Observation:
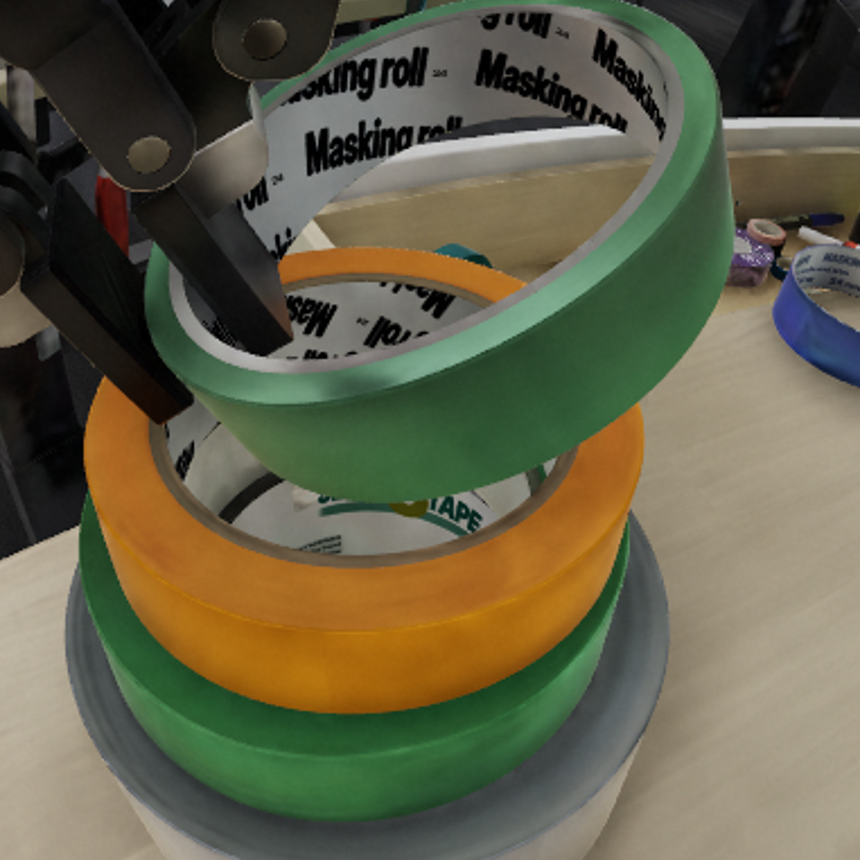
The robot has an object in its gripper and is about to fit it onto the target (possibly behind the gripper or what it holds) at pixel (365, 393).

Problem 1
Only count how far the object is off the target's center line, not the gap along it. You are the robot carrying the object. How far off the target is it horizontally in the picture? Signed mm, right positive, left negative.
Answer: +14 mm

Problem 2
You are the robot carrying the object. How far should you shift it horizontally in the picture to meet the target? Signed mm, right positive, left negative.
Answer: -14 mm

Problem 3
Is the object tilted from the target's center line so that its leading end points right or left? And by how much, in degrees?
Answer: Right, 25 degrees

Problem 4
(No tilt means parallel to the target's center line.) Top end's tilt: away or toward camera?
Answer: toward

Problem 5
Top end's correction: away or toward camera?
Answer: away

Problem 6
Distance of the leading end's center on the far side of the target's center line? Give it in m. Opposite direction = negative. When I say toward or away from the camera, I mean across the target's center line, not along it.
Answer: 0.001
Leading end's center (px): (458, 261)
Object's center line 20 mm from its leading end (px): (417, 173)
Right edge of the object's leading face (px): (733, 205)
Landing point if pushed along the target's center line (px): (442, 391)
